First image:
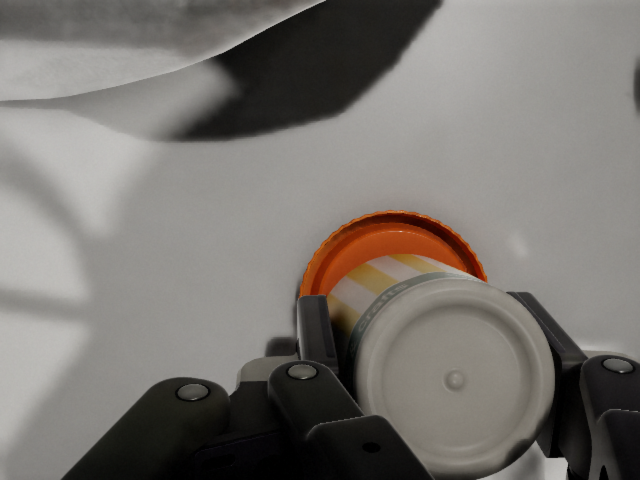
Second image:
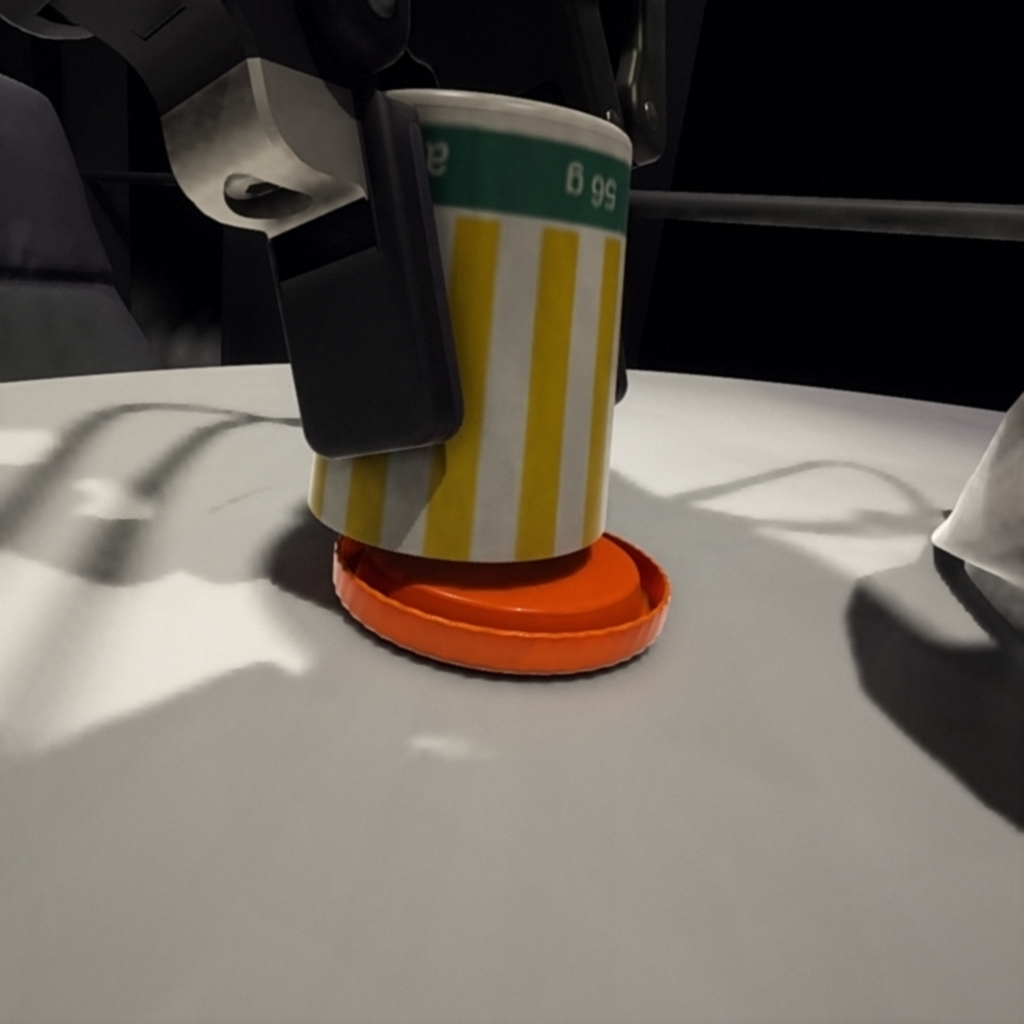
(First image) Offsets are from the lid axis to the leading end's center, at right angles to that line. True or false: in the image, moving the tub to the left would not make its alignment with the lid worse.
True

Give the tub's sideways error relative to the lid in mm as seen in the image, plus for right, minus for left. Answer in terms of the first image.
+1.0 mm

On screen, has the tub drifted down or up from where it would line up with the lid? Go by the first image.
Down

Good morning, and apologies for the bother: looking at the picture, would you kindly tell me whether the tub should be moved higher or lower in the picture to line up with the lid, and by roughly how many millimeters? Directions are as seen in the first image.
Higher, by 9.0 mm

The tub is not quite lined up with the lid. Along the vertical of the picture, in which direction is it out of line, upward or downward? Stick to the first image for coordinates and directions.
Downward
